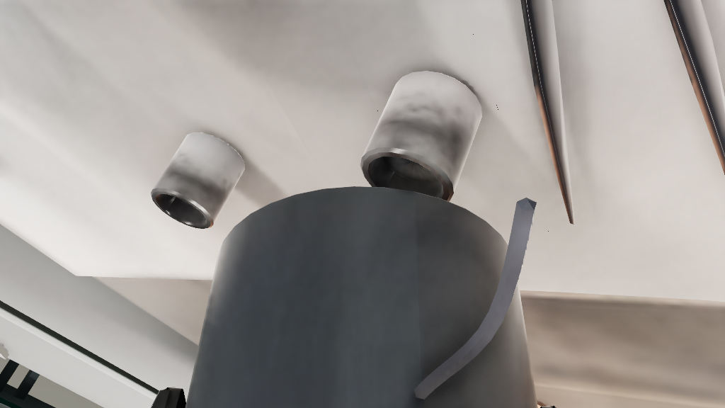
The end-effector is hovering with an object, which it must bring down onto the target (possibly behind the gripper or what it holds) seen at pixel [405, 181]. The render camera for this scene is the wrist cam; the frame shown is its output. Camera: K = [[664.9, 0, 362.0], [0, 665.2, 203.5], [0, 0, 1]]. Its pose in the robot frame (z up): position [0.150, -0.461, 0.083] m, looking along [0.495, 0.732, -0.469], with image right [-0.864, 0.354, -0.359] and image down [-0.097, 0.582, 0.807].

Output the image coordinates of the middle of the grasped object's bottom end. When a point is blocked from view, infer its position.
(365, 277)
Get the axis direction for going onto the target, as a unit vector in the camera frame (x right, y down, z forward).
[0.36, -0.81, 0.47]
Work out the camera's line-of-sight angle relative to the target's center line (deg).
59
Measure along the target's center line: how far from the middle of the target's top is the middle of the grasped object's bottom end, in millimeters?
17 mm
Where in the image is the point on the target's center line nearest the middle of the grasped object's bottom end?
(371, 262)
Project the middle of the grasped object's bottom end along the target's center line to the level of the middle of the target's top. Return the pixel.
(397, 200)
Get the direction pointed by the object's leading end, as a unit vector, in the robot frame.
[0.35, -0.01, -0.94]
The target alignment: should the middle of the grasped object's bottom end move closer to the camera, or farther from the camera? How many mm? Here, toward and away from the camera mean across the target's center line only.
7 mm closer
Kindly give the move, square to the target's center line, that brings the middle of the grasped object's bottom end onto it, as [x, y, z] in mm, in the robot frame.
[-3.7, -6.4, 0.0]
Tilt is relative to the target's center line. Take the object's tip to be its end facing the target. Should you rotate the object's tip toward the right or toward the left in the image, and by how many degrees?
Toward the right, 18°
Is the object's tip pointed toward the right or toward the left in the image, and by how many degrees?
Toward the left, 18°
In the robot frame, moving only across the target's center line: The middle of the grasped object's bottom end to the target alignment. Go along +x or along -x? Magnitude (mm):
4 mm -x
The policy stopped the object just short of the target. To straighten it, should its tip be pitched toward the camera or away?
Its tip should be pitched toward the camera.
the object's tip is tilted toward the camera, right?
no
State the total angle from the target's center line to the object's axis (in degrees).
21
